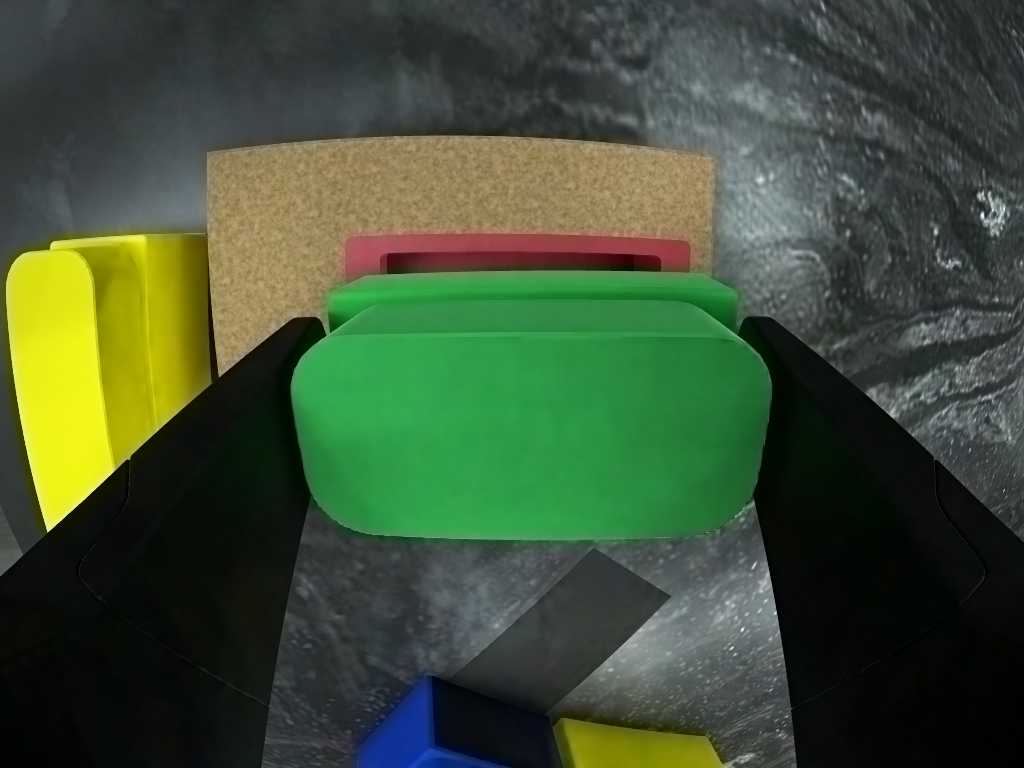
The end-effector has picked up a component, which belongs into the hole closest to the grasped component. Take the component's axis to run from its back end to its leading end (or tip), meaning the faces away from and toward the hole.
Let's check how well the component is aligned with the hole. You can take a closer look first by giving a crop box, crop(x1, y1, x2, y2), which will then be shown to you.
crop(160, 10, 780, 630)
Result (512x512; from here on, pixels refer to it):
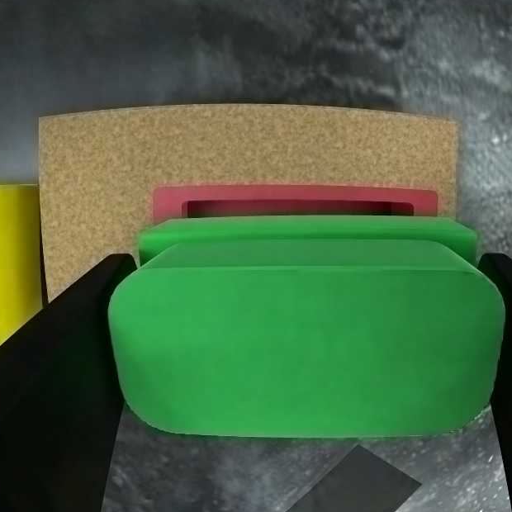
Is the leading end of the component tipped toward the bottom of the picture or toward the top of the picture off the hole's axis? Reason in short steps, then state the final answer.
Leading end at (308, 285)
30 mm back along its center line: (306, 338)
If it were straight, that would be at (342, 325)
The difference has a component of 12.4 px toward the bottom of the picture
At about 5.89 px/mm, that's 12.4 / 5.89 = 2.1 mm
Its back end leans asin(2.1 / 30) = 4° that way, so its leading end points toward the top of the picture
=> up
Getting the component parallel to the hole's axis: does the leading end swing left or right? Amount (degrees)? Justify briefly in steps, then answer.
Leading end at (308, 285)
30 mm back along its center line: (306, 338)
If it were straight, that would be at (342, 325)
The difference has a component of 34.8 px left
At about 6.07 px/mm, that's 34.8 / 6.07 = 5.7 mm
Its back end leans asin(5.7 / 30) = 11° that way, so its leading end points right
=> 11° left
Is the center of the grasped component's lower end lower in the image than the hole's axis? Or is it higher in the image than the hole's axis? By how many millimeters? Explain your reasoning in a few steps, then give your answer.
Leading end at (308, 285), hole at (302, 259)
Gap along the axis ≈ 23.2 mm
Pushed straight in, it lands at (292, 266)
Its miss has a component of 7.0 px toward the bottom of the picture
Scale that way ≈ 3.56 px/mm
Offset = 7.0 / 3.56 = 2.0 mm
=> 2.0 mm lower
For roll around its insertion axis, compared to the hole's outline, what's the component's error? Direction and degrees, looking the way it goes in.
Counterclockwise 2°
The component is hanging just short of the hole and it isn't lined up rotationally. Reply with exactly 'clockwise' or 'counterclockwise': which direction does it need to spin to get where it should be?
clockwise
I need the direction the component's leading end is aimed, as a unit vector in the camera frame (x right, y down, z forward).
[0.05, -0.34, 0.94]
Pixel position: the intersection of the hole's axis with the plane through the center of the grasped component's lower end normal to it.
(319, 276)
